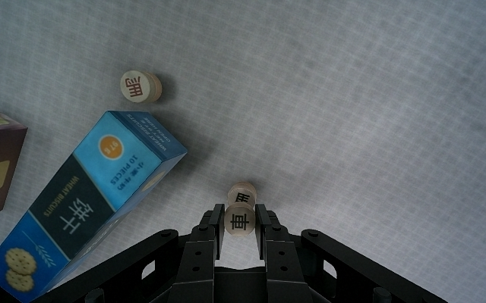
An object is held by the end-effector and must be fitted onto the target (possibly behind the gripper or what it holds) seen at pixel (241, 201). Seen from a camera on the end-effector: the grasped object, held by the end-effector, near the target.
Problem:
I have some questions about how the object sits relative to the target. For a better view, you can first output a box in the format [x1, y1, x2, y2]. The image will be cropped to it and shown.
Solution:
[210, 170, 310, 270]
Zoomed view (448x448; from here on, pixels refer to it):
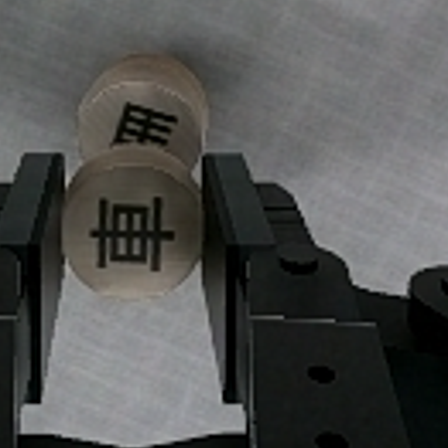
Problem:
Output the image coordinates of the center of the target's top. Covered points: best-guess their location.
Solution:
(139, 141)
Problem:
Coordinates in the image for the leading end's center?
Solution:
(133, 208)
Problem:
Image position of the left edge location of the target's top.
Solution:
(75, 132)
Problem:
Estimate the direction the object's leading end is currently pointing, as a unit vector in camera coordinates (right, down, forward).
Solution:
[-0.01, -0.09, 1.00]
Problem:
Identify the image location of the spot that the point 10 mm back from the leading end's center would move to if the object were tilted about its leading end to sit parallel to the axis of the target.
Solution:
(128, 241)
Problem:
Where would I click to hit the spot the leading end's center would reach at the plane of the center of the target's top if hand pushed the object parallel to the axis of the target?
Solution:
(138, 167)
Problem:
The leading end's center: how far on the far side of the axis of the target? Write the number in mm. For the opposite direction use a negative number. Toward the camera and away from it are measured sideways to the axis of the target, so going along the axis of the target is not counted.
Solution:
5.6
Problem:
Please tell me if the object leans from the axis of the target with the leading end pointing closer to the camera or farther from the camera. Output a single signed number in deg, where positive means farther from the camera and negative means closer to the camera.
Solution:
9
